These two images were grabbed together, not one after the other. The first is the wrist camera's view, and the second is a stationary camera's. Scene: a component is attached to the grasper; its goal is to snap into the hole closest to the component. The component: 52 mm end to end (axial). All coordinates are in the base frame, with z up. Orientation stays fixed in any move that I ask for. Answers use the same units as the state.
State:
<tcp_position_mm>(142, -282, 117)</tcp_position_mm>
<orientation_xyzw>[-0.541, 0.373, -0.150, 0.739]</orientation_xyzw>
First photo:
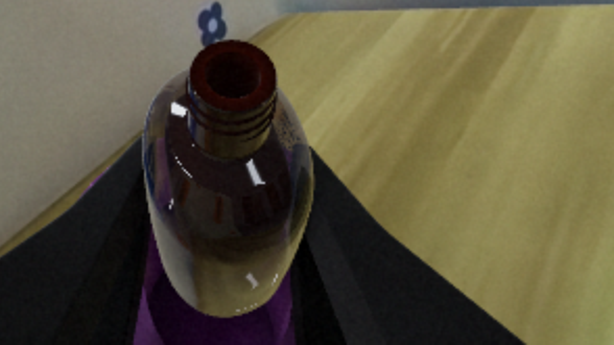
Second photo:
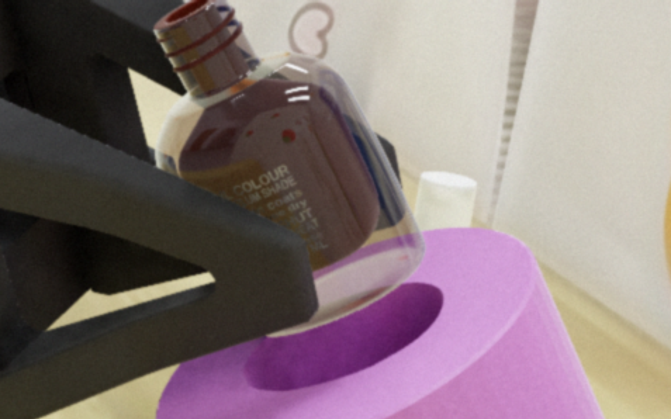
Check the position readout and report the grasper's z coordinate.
117 mm
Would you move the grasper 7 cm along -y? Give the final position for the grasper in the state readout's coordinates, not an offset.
(142, -352, 117)
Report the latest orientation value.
[-0.541, 0.373, -0.150, 0.739]
